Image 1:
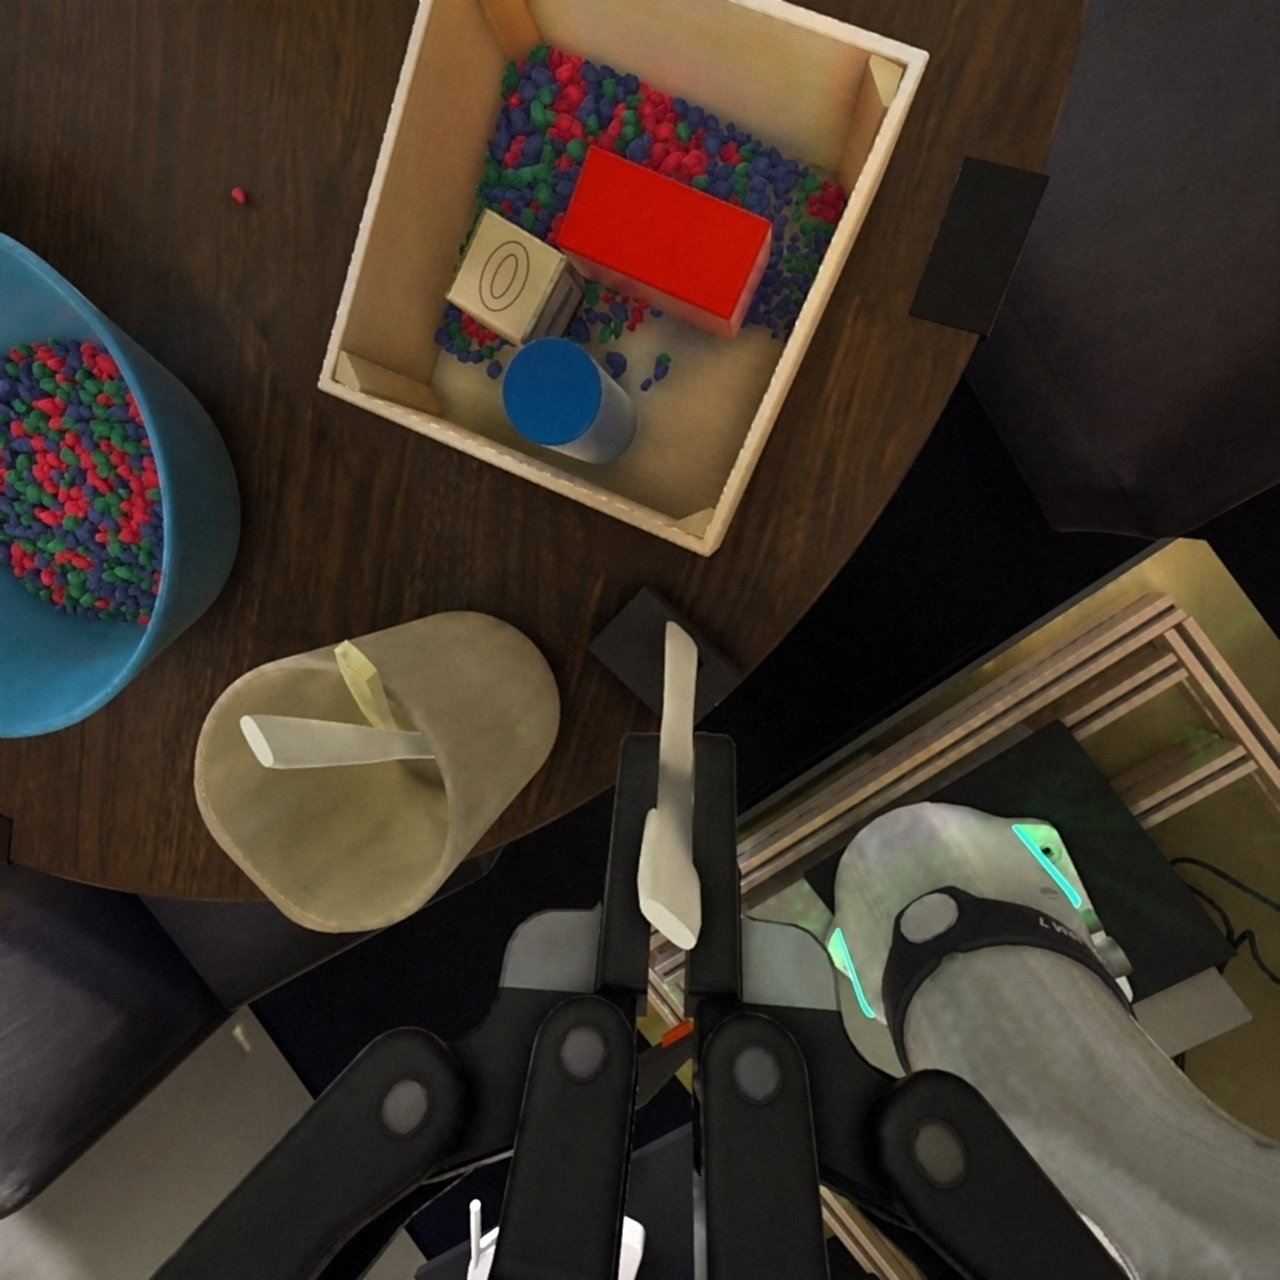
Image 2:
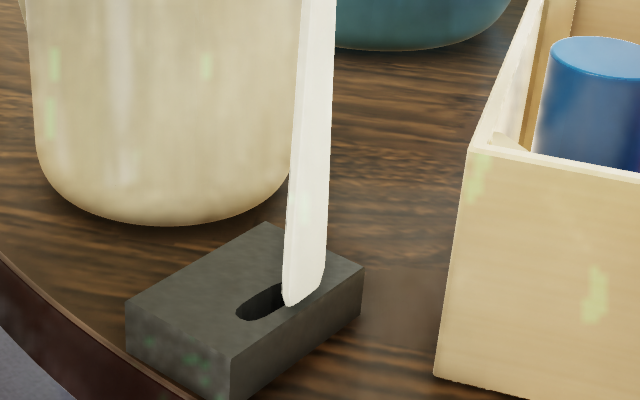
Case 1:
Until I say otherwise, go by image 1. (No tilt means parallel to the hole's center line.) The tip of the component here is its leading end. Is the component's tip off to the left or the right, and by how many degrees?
The left, 5.3°

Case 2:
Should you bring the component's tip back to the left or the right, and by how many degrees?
The right, 5.3°

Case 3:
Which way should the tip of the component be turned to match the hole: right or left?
Right

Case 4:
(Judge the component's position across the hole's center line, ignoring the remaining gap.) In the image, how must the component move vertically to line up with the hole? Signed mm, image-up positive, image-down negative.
-7.8 mm
